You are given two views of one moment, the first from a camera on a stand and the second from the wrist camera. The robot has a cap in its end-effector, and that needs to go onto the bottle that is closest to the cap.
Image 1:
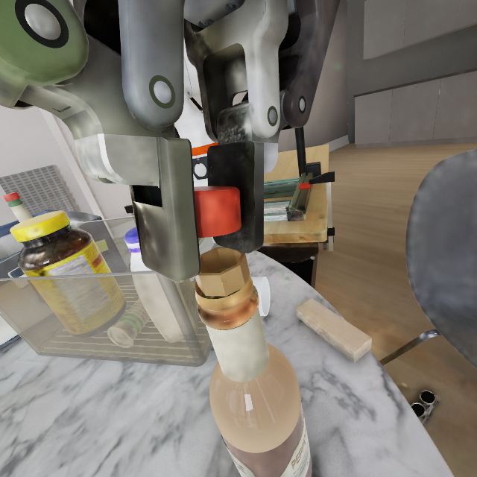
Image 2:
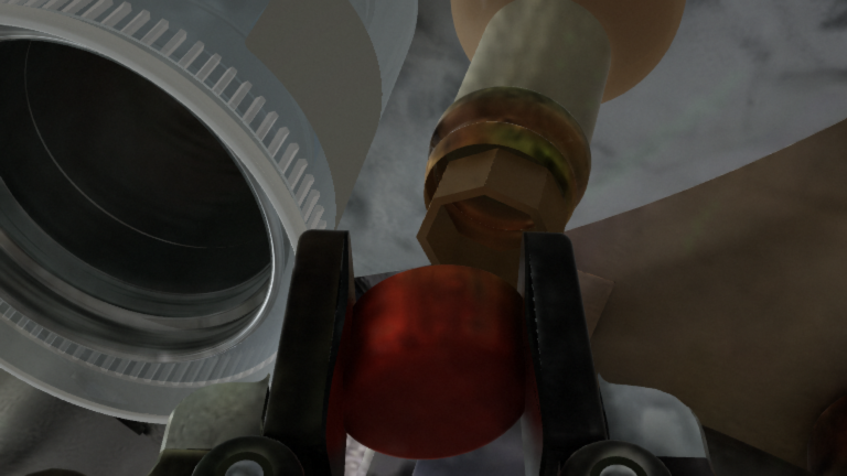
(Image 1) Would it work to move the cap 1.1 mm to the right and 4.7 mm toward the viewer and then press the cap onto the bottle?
Not yet. That move goes the wrong way. Swing the cap's tail end 13° to the left and 9° toward the viewer, pivoting on its leading end. Move the cap 1.1 mm to the right and 4.7 mm away from the viewer. Then guide it straight on.
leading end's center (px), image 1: (205,227)
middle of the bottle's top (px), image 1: (218,259)
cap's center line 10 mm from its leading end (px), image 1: (204,197)
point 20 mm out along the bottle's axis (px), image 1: (204,211)
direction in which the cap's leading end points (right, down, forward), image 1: [0.02, 0.96, 0.27]
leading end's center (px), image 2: (435,329)
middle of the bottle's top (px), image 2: (486,245)
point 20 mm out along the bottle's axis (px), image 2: (454,339)
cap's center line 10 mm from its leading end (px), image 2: (437,384)
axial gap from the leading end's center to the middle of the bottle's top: 15.8 mm
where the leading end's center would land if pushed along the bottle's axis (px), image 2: (462,257)
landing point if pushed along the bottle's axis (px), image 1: (217,266)
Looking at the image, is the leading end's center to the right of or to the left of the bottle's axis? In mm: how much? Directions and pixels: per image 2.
2.8 mm left
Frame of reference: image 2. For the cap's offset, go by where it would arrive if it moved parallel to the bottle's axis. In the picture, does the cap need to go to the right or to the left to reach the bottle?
It needs to go to the right.
